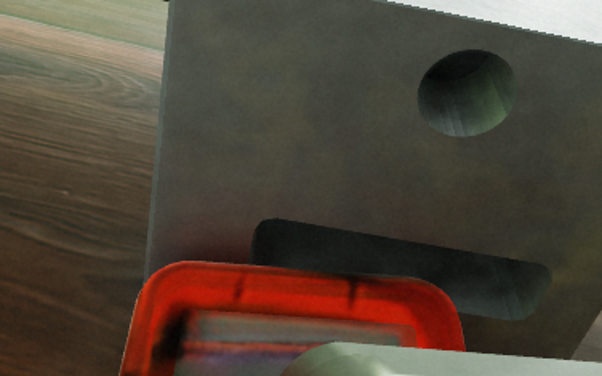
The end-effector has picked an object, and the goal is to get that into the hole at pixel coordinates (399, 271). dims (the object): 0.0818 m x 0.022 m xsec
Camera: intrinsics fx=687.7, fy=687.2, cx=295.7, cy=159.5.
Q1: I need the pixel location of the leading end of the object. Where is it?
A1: [298, 286]
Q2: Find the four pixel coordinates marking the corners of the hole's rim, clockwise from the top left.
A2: [257, 214], [559, 267], [527, 323], [244, 276]
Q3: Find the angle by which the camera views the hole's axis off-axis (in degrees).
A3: 43.8 degrees
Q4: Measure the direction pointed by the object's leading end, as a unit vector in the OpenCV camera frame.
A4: [0.02, -0.68, 0.73]
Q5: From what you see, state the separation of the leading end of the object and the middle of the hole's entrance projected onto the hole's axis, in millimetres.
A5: 5 mm
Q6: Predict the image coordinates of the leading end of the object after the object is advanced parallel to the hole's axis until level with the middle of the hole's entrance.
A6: [299, 273]
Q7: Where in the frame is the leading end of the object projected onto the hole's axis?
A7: [401, 285]
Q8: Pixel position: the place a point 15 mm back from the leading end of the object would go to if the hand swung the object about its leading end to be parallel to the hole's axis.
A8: [296, 328]
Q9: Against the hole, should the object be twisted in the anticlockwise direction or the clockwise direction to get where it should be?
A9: clockwise
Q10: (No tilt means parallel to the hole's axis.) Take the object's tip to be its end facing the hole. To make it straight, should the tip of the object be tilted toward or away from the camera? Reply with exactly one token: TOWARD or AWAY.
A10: AWAY
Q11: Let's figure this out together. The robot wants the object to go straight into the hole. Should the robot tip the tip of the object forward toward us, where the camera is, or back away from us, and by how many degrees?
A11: Back away from us, 8.7 degrees.
